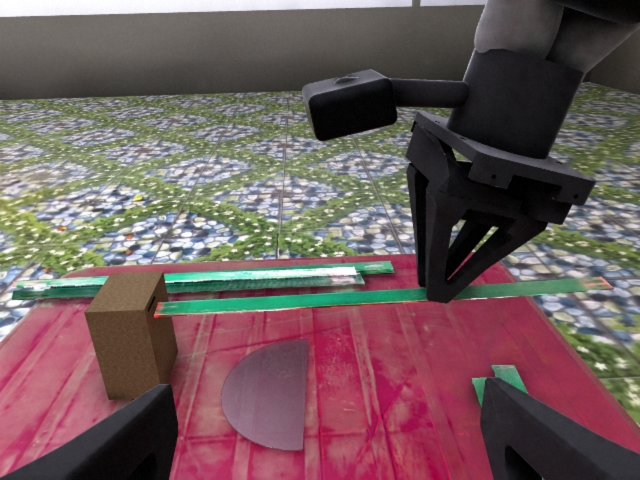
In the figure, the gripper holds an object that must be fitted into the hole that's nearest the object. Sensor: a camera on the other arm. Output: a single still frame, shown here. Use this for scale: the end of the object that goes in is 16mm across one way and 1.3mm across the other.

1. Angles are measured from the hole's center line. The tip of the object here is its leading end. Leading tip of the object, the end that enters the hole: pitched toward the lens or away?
Toward the lens
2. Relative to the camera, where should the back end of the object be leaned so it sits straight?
Toward the camera
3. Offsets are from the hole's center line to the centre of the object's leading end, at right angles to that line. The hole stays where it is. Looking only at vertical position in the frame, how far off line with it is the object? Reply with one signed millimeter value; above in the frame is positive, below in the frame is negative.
-4 mm
